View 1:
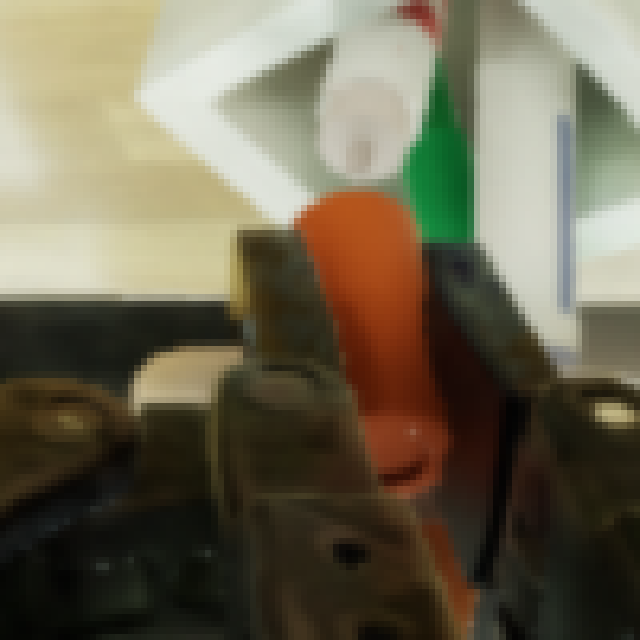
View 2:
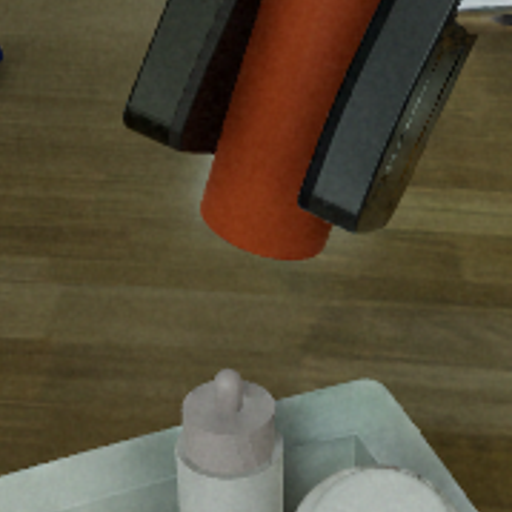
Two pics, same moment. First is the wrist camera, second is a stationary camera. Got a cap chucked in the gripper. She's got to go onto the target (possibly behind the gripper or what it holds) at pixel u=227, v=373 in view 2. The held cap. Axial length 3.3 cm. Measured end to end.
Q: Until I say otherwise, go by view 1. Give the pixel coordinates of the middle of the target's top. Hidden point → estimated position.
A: (355, 176)
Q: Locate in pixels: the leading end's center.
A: (352, 239)
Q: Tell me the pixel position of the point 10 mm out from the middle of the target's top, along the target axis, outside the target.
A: (344, 237)
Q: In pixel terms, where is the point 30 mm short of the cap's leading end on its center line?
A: (384, 435)
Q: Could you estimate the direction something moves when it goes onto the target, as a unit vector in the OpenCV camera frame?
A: [0.22, -0.75, 0.62]
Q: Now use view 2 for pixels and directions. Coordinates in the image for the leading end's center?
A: (262, 225)
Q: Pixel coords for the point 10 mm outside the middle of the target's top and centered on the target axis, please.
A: (225, 312)
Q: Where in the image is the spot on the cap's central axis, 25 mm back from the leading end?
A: (329, 25)
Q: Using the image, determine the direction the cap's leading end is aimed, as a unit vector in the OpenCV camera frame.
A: [-0.29, 0.77, 0.57]
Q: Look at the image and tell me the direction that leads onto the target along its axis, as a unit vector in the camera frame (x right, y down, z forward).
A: [0.00, 0.72, 0.69]
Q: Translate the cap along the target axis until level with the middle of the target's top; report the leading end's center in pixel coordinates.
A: (263, 331)
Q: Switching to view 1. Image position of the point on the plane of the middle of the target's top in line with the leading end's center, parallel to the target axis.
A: (369, 132)
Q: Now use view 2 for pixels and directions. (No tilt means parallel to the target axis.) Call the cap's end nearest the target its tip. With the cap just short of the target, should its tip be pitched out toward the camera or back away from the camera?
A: Back away from the camera
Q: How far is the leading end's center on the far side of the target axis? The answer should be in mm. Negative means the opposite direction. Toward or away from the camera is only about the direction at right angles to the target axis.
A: 8.1
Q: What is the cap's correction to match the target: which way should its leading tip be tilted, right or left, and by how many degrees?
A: Right, 17 degrees
